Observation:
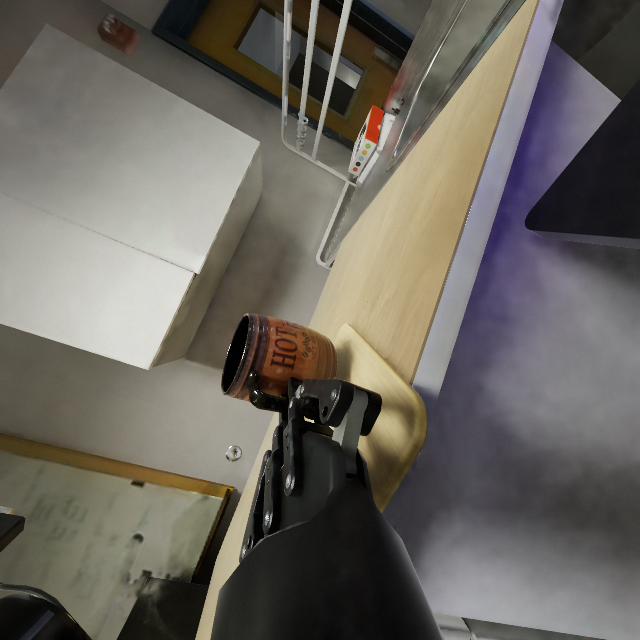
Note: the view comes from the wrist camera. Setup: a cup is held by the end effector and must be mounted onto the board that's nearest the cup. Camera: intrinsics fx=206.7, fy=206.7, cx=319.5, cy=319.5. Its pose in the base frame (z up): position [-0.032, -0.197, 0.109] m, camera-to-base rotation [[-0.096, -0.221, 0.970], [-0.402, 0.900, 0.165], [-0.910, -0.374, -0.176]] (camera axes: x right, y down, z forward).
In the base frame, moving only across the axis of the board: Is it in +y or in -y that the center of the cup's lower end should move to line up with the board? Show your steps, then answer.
Move down in the image ≈ 24.7 mm, along [-0.43, 0.90, 0.00]
Move away from the camera ≈ -17.9 mm, along [0.90, 0.43, 0.00]
y: 24.7 × 0.9 + -17.9 × 0.43 = 14.5 mm
=> +y

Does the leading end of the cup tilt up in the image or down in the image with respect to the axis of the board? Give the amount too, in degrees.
Up, 6°

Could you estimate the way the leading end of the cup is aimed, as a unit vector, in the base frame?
[0.35, 0.05, -0.94]

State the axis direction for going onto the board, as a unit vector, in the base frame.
[0.00, 0.00, -1.00]

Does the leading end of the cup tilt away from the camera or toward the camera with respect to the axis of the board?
Away

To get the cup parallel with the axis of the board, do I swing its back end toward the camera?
No

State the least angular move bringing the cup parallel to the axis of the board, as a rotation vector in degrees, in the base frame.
[-3, 20, 0]
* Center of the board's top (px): (338, 398)
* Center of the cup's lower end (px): (316, 368)
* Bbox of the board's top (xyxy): [308, 319, 430, 590]
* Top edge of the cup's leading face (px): (324, 337)
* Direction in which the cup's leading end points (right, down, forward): [0.80, 0.32, 0.51]
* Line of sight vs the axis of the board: 68°
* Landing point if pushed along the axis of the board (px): (338, 376)
